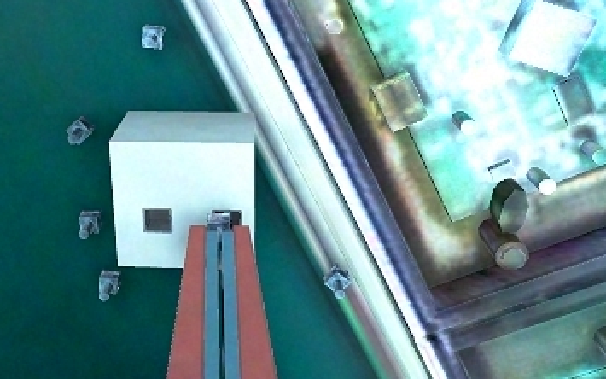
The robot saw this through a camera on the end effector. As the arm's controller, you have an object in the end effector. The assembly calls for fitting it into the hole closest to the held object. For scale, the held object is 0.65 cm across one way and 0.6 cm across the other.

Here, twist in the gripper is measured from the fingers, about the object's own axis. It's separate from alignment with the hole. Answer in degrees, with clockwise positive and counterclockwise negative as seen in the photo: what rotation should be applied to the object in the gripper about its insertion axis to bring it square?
+7°
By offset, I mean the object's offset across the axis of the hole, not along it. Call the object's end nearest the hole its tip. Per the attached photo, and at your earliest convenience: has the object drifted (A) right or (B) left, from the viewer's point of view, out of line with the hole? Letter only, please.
B
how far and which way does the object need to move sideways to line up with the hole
2.1 mm right
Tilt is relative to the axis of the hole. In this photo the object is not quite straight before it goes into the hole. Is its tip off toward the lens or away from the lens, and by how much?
Toward the lens, 11°
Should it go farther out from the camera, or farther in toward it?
Farther out from the camera, 2.4 mm.
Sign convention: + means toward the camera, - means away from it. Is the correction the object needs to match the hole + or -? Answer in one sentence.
The correction is -.
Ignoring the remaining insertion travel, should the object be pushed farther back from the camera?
Yes.
